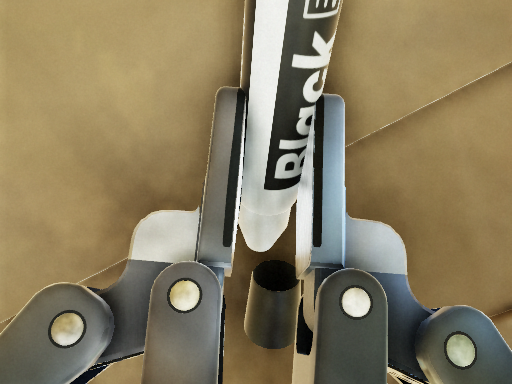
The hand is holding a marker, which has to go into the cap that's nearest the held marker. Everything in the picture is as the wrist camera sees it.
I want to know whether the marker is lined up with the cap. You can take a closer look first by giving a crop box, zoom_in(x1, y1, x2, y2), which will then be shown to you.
zoom_in(130, 100, 380, 350)
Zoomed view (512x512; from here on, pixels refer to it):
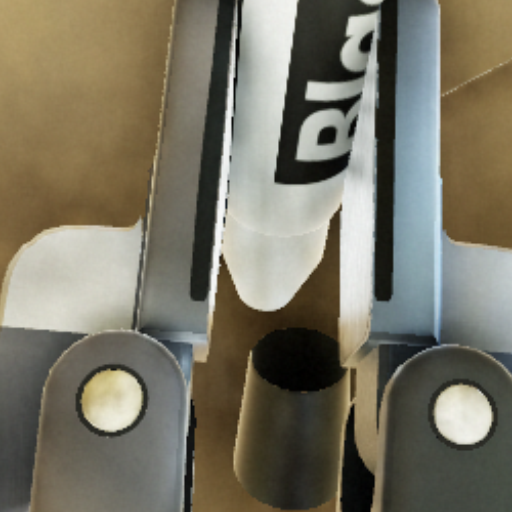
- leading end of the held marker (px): [265, 289]
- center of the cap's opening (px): [299, 359]
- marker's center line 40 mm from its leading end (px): [297, 59]
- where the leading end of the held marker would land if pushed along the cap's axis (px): [261, 356]

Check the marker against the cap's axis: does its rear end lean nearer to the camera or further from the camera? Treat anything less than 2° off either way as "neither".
nearer

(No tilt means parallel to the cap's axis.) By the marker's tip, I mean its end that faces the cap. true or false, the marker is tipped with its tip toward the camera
false
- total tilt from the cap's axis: 13.8°
